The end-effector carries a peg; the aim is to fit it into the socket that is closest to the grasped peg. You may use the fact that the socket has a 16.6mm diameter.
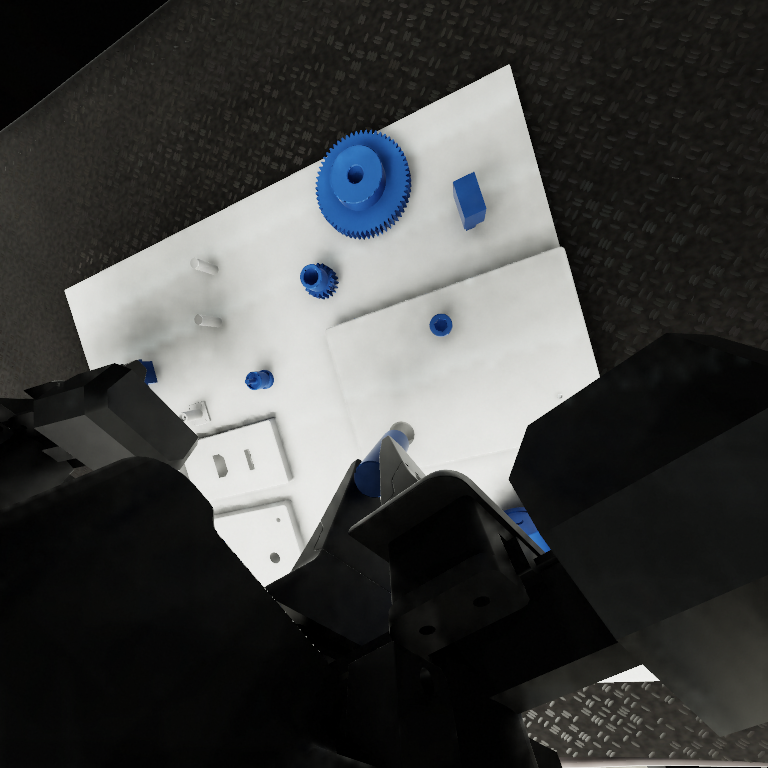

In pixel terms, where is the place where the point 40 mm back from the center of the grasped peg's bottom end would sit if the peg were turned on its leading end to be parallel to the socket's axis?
(377, 468)
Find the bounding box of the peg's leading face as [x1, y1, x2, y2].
[381, 429, 409, 456]
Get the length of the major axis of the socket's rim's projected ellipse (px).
26 px
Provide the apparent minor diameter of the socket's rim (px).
24 px
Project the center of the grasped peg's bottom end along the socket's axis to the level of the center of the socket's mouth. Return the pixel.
(403, 431)
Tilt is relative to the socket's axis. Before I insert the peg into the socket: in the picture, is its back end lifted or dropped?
Dropped
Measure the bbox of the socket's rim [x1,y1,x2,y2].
[389, 421, 414, 446]
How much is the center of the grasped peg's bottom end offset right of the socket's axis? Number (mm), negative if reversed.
1
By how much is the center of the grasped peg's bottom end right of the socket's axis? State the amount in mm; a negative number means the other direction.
1
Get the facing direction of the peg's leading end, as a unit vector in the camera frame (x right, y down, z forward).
[0.23, -0.12, 0.97]
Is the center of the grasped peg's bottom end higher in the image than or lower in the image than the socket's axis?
Higher
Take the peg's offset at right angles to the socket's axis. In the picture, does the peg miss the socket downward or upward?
It misses upward in the picture.
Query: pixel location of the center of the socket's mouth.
(401, 434)
